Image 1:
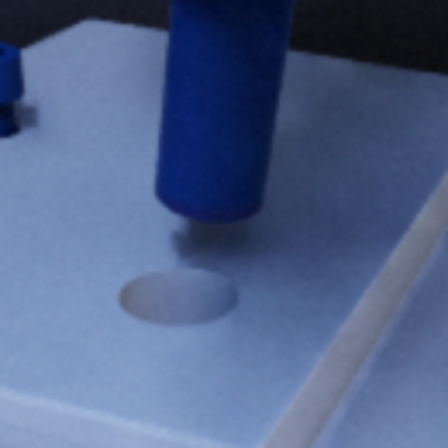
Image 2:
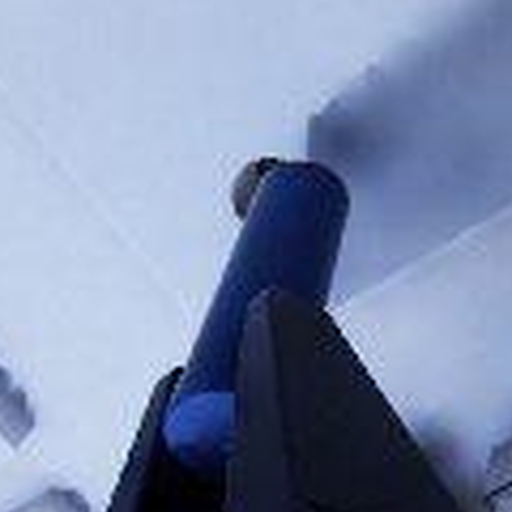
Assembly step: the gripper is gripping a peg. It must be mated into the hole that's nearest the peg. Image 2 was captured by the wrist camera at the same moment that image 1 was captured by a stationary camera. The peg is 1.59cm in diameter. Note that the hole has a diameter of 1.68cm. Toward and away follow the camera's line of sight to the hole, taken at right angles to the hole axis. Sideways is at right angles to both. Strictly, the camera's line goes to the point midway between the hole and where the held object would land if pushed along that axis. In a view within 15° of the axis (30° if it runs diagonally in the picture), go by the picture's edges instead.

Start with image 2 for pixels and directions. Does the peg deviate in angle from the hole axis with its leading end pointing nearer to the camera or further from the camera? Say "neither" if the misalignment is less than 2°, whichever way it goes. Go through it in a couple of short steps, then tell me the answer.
If it were straight, the peg would be seen about 32° from end-on
It's seen about 37° from end-on
Its rear end leans 37 - 32 = 5° further from the camera, so its leading end points nearer to the camera
Answer: nearer
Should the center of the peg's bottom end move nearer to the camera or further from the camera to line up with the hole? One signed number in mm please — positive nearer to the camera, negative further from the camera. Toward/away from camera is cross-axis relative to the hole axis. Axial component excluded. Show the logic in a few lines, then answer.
Image 2: leading end at (303, 198), hole at (275, 200)
Image 1: leading end at (209, 198), hole at (179, 295)
Let g be the gap along the axis, d the offset away from image 2's camera, and s the offset to the right in image 2
s ≈ 4.2 mm
In image 2 it looks -2.6 mm out along the axis: 0.55 g + 0.84 d - 0.02 s = -2.6
In image 1 it looks 14.1 mm out along the axis: 0.88 g - 0.48 d - 0.02 s = 14.1
Solving: g = 10.7 mm, d = -10.0 mm
Answer: -10.0
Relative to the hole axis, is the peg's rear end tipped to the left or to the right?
right
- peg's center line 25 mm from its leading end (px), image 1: (229, 31)
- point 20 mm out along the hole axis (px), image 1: (176, 163)
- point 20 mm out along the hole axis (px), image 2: (239, 259)
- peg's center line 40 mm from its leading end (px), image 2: (245, 381)
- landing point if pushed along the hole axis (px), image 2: (319, 170)
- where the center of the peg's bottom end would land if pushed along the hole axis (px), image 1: (209, 263)
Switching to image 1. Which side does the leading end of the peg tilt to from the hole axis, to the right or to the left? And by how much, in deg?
left, 6°
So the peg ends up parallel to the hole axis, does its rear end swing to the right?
no
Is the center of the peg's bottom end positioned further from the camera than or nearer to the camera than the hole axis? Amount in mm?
further, 9.9 mm
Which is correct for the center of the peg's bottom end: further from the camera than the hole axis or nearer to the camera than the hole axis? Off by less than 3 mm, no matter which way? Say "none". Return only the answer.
further
